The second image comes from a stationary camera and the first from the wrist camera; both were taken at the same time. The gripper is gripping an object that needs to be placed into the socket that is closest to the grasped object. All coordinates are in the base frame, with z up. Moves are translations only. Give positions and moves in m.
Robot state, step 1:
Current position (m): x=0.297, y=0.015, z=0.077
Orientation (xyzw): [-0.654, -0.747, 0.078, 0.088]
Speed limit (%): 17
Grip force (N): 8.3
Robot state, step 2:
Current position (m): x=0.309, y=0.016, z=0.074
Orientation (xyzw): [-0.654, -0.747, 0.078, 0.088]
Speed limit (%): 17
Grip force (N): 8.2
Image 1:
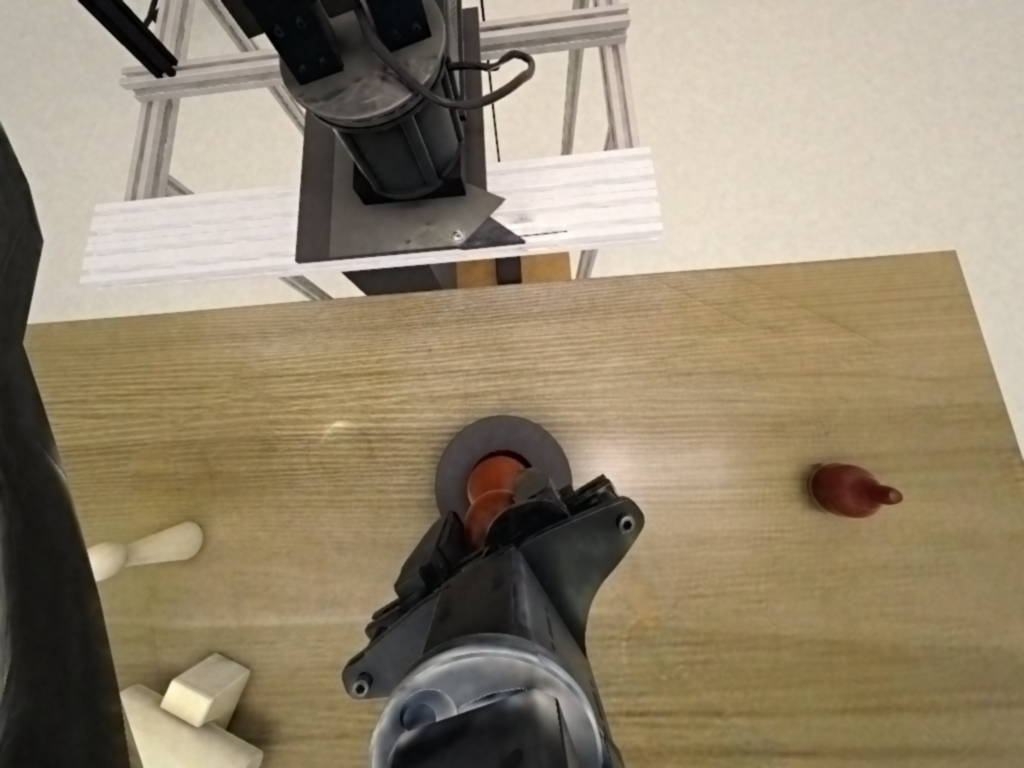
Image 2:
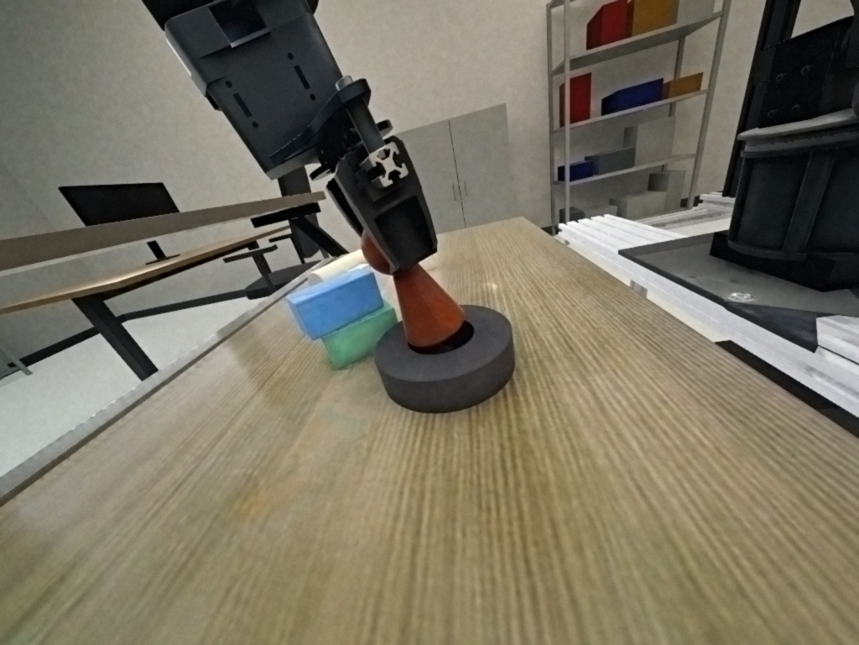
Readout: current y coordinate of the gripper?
0.016 m
